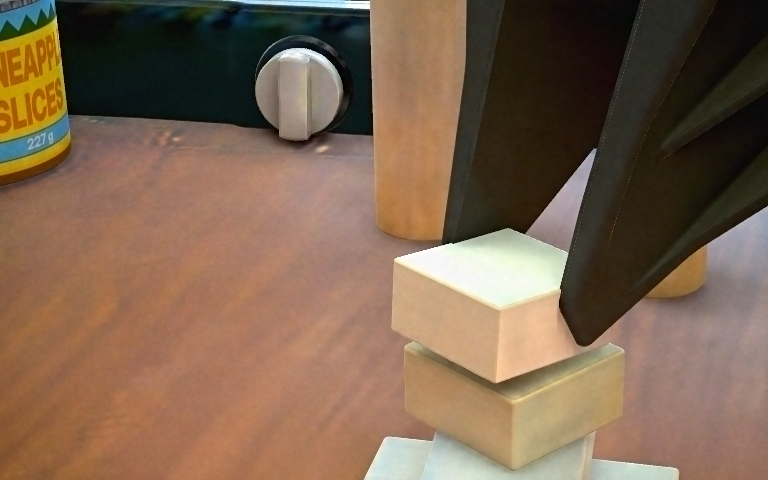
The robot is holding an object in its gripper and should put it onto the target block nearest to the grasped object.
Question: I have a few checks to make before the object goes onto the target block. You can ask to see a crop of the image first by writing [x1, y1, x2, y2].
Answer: [280, 60, 700, 480]
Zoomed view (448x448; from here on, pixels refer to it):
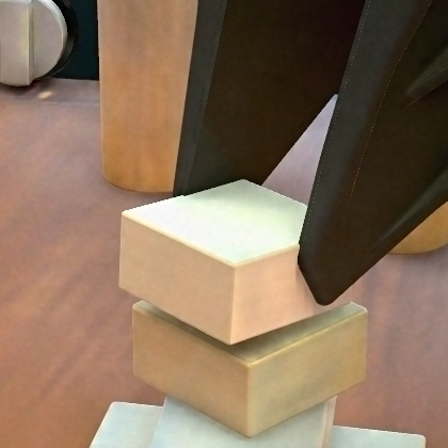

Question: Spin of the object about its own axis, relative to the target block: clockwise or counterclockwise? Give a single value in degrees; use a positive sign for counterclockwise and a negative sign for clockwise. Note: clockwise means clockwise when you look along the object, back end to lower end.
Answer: -1

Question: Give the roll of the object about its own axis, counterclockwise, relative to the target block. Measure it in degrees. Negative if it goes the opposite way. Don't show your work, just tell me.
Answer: -1

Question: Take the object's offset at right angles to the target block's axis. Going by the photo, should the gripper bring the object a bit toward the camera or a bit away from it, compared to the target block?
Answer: A bit away from the camera, 2.9 mm.

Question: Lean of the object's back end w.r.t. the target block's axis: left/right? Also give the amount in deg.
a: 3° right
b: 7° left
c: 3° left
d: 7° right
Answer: a

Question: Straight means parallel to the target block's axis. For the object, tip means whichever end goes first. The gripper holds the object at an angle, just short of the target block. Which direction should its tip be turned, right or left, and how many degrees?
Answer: Right, 3 degrees

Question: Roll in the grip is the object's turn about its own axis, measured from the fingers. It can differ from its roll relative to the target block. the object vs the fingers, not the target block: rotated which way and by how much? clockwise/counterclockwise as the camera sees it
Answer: clockwise, 2°

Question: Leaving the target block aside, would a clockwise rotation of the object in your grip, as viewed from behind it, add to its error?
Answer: Yes

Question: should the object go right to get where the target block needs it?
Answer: yes

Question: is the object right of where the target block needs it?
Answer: no

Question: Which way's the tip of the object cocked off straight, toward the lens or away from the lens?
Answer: Toward

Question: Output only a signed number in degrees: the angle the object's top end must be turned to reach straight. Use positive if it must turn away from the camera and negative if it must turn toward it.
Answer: -3
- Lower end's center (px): [234, 295]
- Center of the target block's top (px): [249, 306]
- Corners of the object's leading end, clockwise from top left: [116, 288], [238, 251], [352, 303], [229, 346]
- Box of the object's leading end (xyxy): [116, 251, 352, 346]
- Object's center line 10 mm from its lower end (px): [237, 243]
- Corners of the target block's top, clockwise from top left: [128, 304], [248, 253], [372, 307], [251, 365]
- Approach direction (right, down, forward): [0.03, 0.92, 0.39]
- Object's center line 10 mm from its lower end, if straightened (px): [234, 244]
